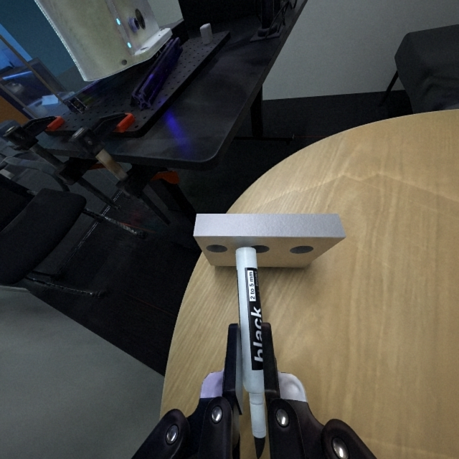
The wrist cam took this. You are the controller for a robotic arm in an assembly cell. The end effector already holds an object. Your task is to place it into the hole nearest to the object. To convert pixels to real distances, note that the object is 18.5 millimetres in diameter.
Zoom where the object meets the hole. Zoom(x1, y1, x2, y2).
zoom(150, 220, 280, 350)
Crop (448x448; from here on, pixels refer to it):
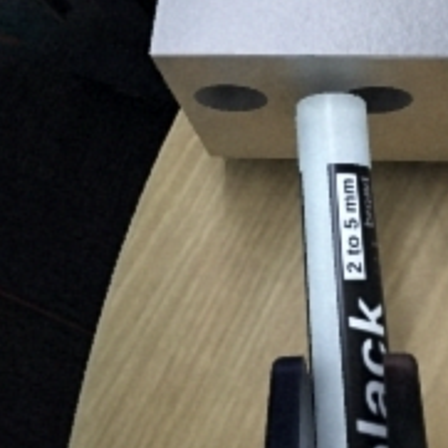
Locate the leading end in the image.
(330, 105)
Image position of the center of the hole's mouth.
(374, 100)
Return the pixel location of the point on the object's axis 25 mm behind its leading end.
(337, 202)
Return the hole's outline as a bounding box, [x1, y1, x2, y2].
[336, 86, 412, 113]
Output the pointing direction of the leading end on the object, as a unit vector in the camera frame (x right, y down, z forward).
[-0.02, -0.87, 0.48]
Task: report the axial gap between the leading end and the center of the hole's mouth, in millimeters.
4
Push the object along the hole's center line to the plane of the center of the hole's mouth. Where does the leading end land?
(330, 92)
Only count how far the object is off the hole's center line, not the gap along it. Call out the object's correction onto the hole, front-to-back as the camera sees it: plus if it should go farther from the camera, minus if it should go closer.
+7 mm
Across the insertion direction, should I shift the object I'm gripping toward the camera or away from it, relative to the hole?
I should shift it away from the camera.
